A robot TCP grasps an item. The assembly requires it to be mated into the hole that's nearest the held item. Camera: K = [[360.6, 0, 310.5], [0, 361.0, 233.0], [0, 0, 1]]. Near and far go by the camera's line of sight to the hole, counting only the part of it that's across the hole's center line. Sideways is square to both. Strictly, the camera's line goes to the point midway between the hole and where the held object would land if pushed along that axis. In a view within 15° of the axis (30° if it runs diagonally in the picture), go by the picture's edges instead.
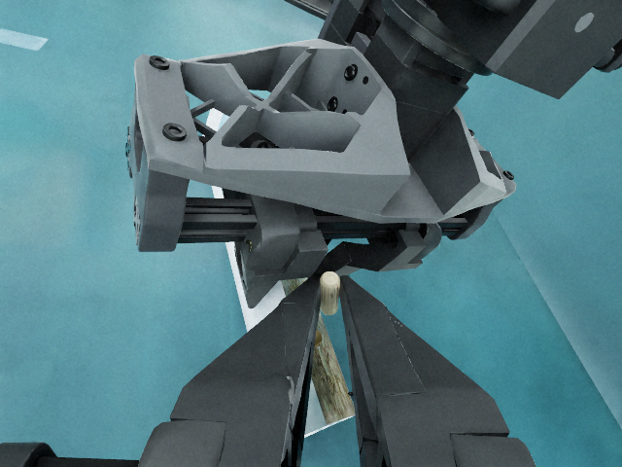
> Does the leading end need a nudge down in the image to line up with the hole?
Yes

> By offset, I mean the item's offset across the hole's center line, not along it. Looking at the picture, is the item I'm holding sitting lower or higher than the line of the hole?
higher

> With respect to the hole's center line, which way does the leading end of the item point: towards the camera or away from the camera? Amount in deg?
Away, 18°

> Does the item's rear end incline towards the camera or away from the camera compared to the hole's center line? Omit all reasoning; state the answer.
Towards

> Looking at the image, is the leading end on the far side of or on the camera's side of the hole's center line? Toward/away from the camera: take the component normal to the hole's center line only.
Far side

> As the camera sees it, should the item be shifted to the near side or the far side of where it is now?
the near side

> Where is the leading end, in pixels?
(328, 309)

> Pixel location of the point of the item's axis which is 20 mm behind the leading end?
(329, 284)

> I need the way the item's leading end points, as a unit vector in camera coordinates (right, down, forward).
[0.02, 0.66, 0.75]

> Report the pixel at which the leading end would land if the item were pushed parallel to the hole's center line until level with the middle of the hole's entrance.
(314, 322)

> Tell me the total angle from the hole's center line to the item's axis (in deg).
27°
